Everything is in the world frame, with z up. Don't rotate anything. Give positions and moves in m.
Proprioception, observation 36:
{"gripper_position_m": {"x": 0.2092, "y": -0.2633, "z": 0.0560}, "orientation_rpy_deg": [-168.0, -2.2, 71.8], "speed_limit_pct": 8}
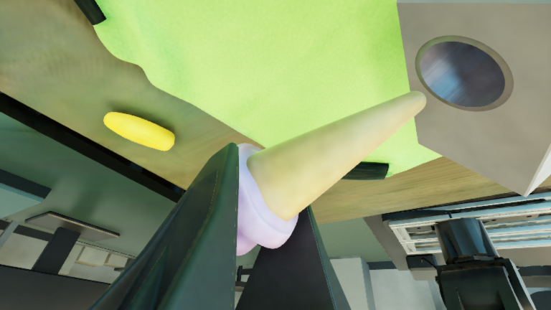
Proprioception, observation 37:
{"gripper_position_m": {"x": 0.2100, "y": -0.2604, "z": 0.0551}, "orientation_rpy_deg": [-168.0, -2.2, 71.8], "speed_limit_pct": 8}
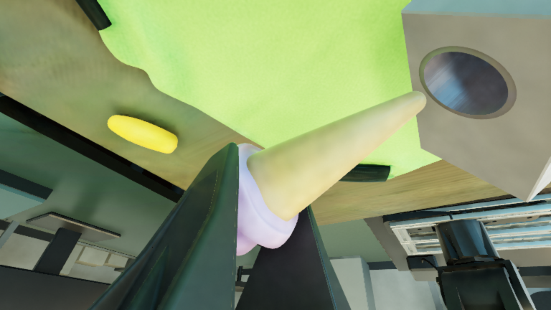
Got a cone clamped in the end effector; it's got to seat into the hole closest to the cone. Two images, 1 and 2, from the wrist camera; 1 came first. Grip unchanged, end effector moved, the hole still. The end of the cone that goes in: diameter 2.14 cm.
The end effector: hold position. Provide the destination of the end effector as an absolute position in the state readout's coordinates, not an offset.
{"x": 0.2100, "y": -0.2604, "z": 0.0551}

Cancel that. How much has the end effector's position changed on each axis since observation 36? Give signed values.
{"x": 0.0008, "y": 0.0029, "z": -0.0009}

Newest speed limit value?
8%

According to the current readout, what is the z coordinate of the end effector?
0.0551 m
